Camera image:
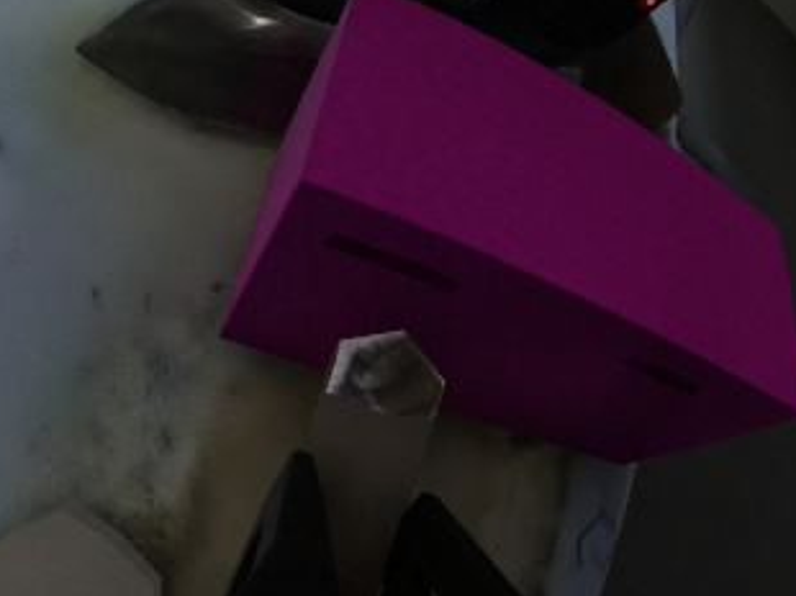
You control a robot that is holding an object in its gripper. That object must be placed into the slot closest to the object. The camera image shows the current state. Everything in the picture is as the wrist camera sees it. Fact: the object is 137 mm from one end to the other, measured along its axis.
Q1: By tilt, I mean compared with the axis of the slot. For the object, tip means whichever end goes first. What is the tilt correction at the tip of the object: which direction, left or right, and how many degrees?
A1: Left, 7°
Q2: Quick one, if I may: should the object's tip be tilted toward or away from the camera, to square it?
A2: Away
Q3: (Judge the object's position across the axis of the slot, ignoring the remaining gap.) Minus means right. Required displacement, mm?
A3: 3.4 mm
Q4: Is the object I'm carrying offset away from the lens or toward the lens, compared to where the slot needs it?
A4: It's offset away from the lens.
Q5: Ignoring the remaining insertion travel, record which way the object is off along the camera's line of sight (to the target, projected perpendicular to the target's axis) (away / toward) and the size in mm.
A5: Away, 15.8 mm
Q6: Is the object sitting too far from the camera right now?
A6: Yes
